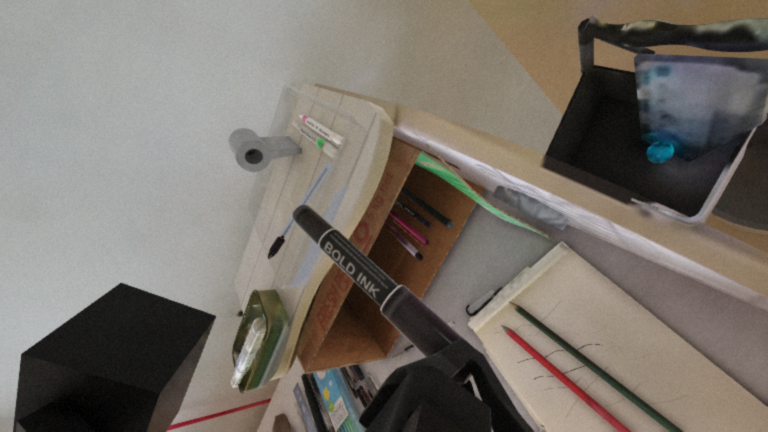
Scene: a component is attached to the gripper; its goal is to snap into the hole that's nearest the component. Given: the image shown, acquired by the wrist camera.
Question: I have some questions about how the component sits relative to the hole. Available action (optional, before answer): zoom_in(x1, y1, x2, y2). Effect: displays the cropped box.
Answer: zoom_in(170, 120, 370, 320)
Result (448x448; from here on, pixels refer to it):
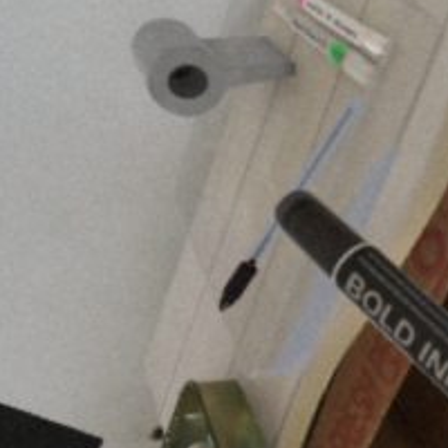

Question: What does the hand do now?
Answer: Swing the component's back end 15° to the left and 13° toward the top of the picture, pivoting on its leading end. Shift the component 3.2 mm to the left and 8.1 mm toward the bottom of the picture. Then push it straight in.

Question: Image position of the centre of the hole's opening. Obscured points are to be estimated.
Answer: (188, 82)

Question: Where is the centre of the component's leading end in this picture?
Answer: (290, 204)

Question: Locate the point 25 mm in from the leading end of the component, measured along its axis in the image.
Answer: (339, 249)

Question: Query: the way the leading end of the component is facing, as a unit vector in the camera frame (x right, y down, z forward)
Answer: [-0.72, -0.56, 0.42]

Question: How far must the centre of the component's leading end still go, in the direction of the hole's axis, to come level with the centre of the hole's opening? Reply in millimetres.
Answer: Unclear at this size: probably 134 to 170 mm. A closer look would settle it.

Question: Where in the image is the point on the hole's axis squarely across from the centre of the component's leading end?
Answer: (285, 228)

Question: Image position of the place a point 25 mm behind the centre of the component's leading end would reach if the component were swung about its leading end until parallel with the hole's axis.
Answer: (318, 243)

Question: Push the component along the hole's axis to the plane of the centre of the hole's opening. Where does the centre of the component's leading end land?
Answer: (190, 65)
